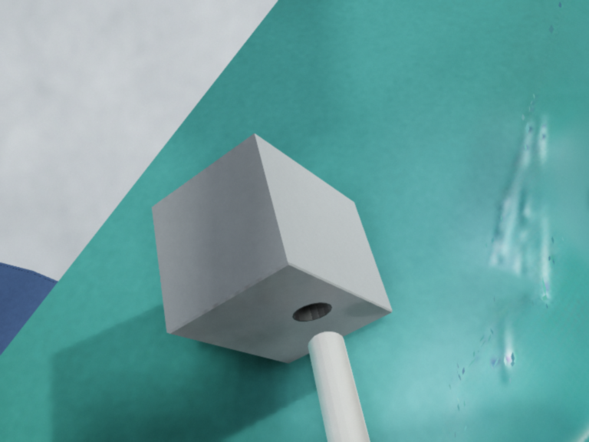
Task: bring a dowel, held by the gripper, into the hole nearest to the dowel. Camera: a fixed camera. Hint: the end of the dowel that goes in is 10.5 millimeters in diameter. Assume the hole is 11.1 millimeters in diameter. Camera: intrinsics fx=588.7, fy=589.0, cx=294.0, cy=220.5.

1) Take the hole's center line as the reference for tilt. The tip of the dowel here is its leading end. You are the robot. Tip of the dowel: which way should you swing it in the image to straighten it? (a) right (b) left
b

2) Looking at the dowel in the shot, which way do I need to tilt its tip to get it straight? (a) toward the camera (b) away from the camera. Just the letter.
a

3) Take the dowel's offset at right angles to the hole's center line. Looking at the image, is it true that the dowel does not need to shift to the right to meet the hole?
Yes

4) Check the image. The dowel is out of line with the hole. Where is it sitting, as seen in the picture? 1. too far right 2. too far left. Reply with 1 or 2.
1

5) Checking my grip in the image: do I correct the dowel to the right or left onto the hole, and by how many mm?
Left, 1.5 mm
